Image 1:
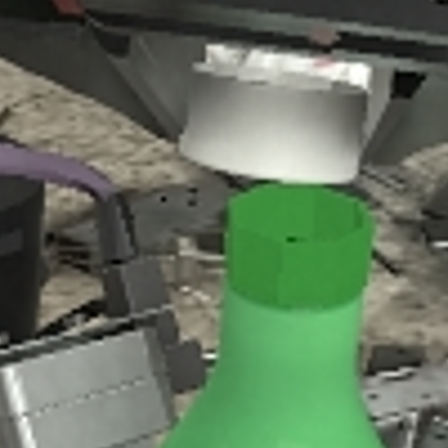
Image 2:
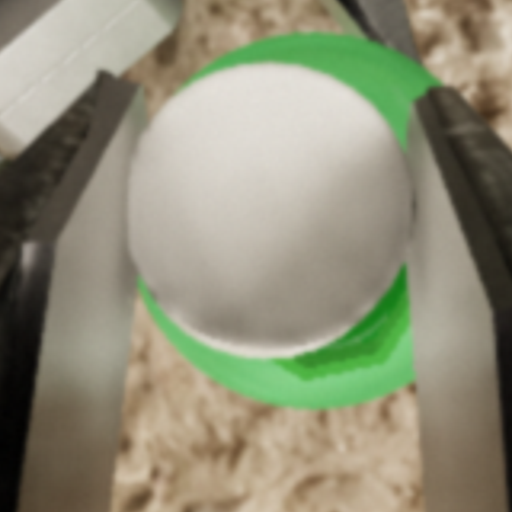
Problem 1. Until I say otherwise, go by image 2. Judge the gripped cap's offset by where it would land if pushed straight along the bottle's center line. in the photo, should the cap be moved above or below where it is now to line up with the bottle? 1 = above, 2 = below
2
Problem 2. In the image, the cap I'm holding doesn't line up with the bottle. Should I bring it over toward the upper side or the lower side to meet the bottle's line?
lower
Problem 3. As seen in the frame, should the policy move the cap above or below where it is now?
Below
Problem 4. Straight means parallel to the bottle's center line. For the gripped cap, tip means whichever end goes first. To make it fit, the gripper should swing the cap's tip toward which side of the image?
Right
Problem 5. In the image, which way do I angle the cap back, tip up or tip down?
Tip up
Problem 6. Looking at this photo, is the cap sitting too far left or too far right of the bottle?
It's sitting too far left.
